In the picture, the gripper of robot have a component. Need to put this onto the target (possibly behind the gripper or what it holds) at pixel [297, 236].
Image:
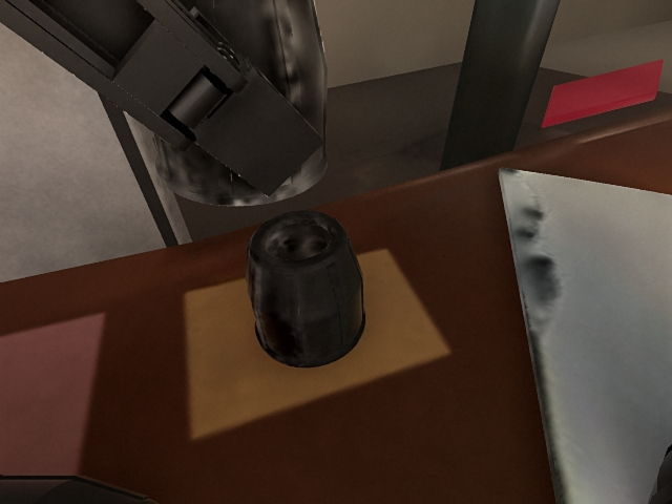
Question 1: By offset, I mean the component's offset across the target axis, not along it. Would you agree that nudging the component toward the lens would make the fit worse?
Yes

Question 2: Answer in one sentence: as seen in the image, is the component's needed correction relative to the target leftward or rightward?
Its needed correction is rightward.

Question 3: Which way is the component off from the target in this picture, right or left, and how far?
Left, 12 mm

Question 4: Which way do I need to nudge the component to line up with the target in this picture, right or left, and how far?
Right, 12 mm

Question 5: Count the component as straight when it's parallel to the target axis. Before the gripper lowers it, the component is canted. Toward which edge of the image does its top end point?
Right

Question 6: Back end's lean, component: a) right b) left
a
